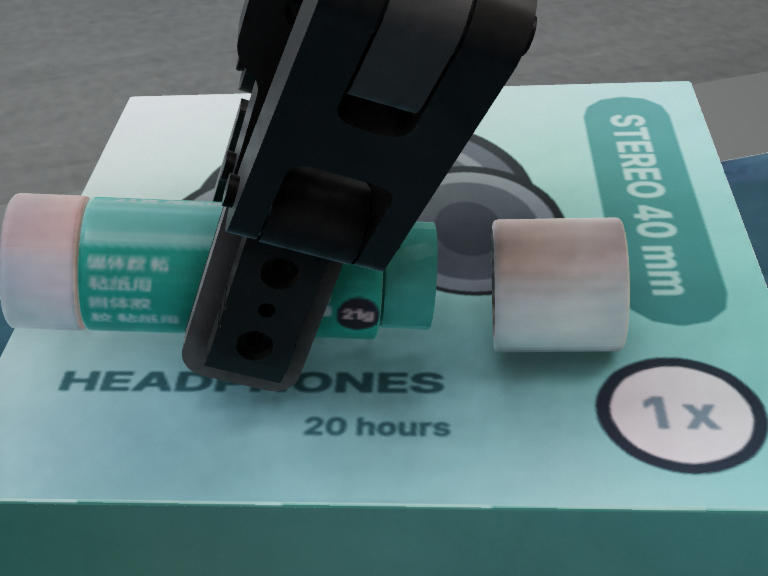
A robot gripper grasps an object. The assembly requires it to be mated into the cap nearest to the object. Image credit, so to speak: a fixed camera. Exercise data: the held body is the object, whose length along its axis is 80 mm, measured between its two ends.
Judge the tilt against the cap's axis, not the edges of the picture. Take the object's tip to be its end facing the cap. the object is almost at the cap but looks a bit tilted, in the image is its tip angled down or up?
its tip is angled down.
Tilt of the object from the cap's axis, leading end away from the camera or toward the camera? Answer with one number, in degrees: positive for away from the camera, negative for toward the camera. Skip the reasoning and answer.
8
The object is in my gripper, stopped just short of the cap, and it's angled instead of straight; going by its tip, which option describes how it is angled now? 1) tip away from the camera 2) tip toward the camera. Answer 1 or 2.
1
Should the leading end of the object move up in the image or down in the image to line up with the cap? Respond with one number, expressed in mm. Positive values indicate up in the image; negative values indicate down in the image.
-2.1
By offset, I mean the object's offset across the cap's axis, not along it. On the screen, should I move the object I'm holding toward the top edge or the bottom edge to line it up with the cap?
bottom
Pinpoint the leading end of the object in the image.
(431, 275)
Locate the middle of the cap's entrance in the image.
(493, 285)
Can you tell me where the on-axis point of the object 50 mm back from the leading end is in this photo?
(171, 266)
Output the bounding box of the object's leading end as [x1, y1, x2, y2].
[425, 222, 438, 329]
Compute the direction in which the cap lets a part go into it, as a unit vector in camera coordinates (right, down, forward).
[1.00, -0.01, -0.07]
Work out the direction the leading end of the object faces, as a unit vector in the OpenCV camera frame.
[1.00, 0.04, 0.07]
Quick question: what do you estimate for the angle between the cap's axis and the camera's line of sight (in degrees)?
89 degrees
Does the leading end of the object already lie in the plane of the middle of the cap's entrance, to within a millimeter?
no
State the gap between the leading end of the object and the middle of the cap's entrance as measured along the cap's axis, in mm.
12.0 mm
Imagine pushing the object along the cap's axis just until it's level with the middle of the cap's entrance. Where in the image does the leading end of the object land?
(493, 275)
